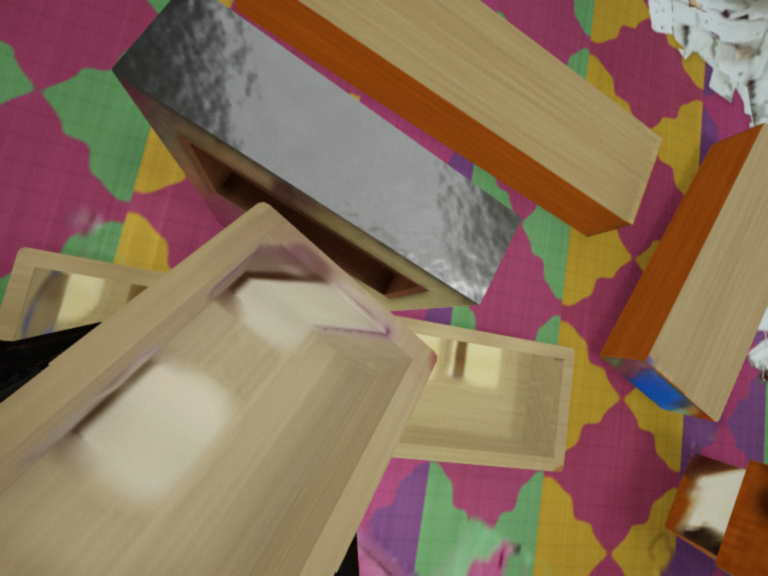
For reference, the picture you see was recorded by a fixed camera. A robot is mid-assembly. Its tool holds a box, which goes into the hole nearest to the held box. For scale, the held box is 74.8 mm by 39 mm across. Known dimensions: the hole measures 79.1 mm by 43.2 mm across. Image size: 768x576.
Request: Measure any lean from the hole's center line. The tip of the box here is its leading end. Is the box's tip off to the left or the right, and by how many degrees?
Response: The right, 9°

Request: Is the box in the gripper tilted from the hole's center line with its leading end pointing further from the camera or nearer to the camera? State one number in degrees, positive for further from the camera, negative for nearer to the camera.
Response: 25

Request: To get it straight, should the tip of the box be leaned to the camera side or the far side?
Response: Lean it 25° to the camera side.

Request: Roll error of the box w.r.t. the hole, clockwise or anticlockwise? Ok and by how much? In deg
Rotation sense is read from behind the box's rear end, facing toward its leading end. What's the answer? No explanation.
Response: 3° clockwise

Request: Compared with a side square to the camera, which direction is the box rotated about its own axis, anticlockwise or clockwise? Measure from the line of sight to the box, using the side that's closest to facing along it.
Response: Clockwise

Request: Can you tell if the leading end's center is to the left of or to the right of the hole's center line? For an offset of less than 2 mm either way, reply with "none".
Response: Right
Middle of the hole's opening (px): (307, 234)
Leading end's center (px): (332, 302)
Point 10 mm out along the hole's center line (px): (292, 258)
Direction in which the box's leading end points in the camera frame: [0.45, -0.65, 0.61]
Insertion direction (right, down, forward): [0.48, -0.85, 0.20]
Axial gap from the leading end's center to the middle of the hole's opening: 16.4 mm
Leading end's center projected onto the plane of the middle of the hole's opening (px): (354, 263)
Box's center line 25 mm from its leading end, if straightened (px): (295, 364)
